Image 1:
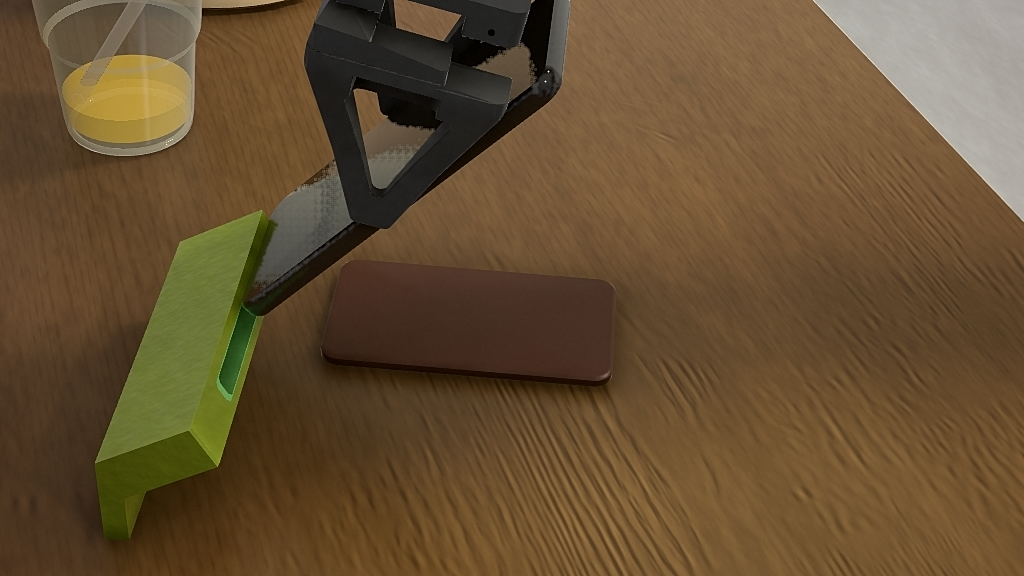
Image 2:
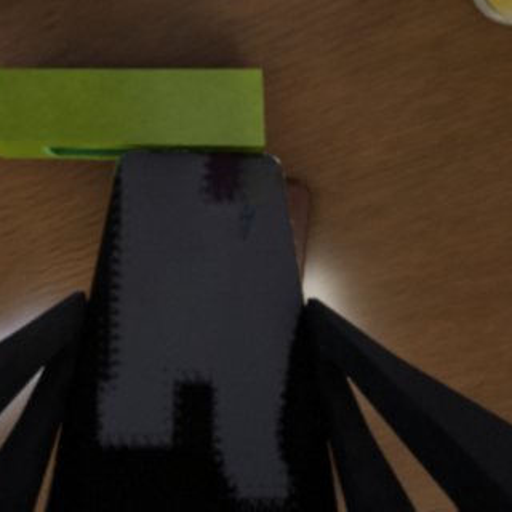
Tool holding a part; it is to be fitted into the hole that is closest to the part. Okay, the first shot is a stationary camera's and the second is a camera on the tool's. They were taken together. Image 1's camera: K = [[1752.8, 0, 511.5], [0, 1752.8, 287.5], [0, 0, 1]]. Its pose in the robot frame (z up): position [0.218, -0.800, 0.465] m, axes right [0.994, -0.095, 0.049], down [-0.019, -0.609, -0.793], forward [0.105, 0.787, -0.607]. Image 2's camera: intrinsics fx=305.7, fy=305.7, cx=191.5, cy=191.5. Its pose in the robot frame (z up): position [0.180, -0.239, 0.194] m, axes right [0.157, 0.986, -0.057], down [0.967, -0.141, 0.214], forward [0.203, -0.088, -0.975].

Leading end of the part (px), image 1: (262, 264)
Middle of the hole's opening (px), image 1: (244, 324)
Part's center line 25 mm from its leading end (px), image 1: (306, 230)
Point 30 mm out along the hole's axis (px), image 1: (312, 299)
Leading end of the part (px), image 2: (199, 155)
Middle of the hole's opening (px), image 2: (127, 152)
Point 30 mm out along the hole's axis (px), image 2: (120, 213)
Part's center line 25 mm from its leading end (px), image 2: (198, 201)
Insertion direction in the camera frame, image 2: [0.04, -0.96, 0.29]
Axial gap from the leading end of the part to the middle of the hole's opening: 1.7 mm
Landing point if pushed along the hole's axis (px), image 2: (199, 152)
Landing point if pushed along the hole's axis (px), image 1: (258, 265)

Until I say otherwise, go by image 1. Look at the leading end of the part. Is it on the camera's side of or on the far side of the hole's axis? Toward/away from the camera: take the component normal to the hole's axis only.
Far side

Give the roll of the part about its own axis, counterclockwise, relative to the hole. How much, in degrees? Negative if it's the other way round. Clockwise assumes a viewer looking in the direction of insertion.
-2

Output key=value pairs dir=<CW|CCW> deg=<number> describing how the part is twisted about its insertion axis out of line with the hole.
dir=CW deg=2

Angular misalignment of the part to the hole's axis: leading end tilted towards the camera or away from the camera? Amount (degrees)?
7 deg away

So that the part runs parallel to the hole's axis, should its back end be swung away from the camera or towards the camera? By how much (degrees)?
7 deg away

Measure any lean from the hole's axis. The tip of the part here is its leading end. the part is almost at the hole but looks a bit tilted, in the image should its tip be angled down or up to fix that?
its tip should be angled up.

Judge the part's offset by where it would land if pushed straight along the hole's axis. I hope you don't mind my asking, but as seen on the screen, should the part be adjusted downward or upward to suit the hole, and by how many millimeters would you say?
Downward, 19.2 mm

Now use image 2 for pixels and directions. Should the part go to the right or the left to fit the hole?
It should go to the left.

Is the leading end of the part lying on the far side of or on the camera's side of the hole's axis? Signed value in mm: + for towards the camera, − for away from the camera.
7.8
